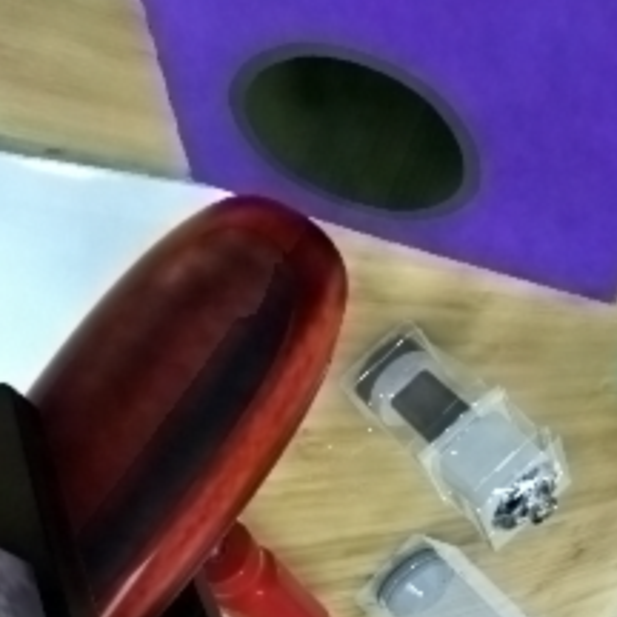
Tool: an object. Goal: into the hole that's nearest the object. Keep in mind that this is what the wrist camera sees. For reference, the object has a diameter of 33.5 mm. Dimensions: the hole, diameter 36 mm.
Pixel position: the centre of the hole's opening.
(352, 139)
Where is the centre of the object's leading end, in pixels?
(296, 227)
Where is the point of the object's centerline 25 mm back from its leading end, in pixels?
(201, 358)
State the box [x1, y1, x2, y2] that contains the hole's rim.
[244, 55, 464, 210]
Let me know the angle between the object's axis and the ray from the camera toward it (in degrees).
66.1
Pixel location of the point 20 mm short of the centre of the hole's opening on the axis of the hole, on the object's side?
(302, 246)
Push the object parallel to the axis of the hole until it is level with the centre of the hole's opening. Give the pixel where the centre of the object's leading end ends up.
(331, 153)
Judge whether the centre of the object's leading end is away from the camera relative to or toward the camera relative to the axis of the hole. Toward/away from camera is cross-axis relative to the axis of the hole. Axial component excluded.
Away
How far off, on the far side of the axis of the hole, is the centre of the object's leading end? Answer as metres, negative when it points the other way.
+0.0061
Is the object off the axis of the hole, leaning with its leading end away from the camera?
No
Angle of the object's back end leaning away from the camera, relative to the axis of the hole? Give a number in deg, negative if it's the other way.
+2.9
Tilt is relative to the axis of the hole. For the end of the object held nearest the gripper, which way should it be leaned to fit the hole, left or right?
right
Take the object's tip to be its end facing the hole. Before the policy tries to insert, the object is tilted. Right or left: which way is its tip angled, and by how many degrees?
Right, 9.2 degrees
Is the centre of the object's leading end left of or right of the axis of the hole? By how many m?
0.0020 m left
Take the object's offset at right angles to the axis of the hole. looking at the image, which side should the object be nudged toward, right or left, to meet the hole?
right
